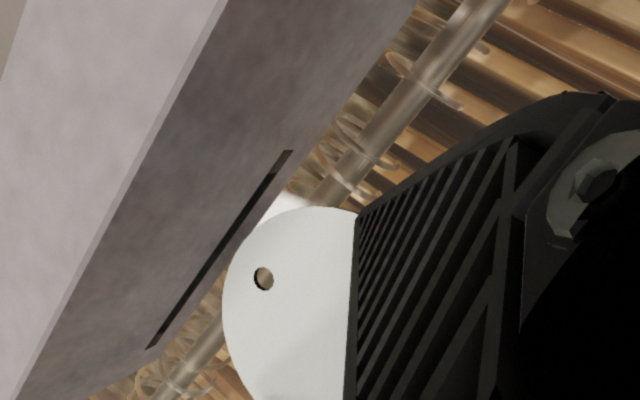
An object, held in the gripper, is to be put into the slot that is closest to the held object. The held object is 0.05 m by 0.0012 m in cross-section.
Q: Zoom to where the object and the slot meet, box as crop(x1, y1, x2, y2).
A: crop(20, 20, 400, 400)
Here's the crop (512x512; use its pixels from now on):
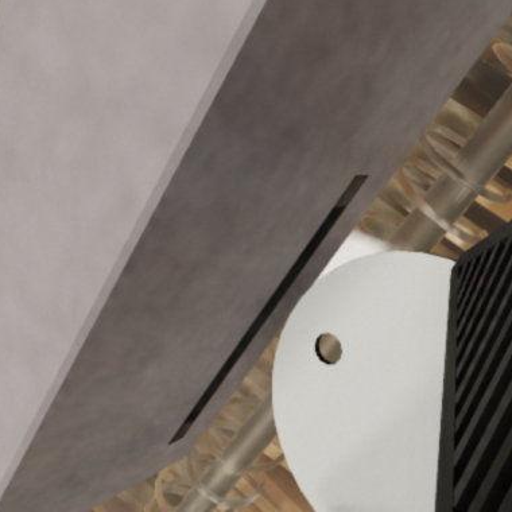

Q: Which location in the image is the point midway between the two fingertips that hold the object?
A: (440, 449)

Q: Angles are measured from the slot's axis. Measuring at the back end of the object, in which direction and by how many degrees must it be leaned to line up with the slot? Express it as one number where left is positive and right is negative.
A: +6°

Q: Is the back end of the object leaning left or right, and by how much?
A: Right, 6°

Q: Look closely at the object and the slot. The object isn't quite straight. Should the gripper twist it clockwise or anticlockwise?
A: anticlockwise

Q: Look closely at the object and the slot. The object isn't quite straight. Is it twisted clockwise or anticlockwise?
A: clockwise

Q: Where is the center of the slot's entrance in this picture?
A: (256, 326)

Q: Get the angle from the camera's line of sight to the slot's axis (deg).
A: 70°

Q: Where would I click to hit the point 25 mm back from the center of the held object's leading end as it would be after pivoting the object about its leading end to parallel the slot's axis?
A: (395, 432)

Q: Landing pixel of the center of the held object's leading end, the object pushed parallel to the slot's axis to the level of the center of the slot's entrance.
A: (282, 303)

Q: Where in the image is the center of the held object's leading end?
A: (292, 314)

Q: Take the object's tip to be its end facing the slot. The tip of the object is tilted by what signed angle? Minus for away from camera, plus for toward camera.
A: -4°
